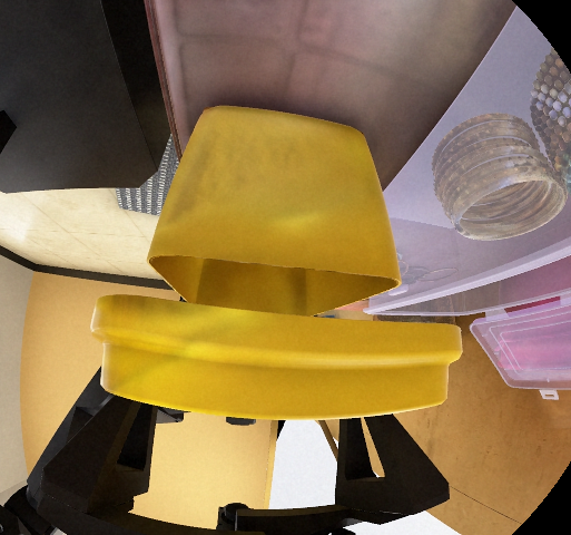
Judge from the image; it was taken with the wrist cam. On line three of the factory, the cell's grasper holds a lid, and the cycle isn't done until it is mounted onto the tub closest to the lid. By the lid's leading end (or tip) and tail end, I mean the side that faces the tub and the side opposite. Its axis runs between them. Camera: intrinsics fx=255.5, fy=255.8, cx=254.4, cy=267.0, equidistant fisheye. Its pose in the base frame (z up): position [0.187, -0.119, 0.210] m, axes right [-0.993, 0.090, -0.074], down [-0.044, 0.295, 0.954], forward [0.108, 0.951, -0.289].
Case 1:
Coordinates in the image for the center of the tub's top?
(260, 301)
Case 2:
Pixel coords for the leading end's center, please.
(261, 365)
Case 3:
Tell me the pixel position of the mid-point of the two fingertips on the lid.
(257, 359)
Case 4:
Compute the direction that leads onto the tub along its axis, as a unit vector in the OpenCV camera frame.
[0.07, -0.95, 0.29]
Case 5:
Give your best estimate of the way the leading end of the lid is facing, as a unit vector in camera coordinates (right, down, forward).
[0.08, -0.86, 0.50]
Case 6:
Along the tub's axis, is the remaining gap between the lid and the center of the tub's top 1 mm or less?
No
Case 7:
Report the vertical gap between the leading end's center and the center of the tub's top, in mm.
29.8 mm
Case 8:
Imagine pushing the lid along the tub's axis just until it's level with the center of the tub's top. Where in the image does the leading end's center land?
(266, 294)
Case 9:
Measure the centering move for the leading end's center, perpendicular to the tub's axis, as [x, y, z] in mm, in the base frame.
[3.6, 19.1, 0.0]
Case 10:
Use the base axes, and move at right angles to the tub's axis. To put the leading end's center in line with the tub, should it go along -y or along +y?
+y
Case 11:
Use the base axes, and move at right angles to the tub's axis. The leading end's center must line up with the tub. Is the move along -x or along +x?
+x
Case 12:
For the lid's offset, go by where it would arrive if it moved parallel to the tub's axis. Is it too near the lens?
Yes
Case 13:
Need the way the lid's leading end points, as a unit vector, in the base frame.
[0.02, 0.22, -0.97]
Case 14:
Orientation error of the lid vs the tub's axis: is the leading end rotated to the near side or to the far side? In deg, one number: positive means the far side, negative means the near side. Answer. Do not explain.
13
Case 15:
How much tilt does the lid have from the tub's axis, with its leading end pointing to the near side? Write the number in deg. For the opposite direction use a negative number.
-13
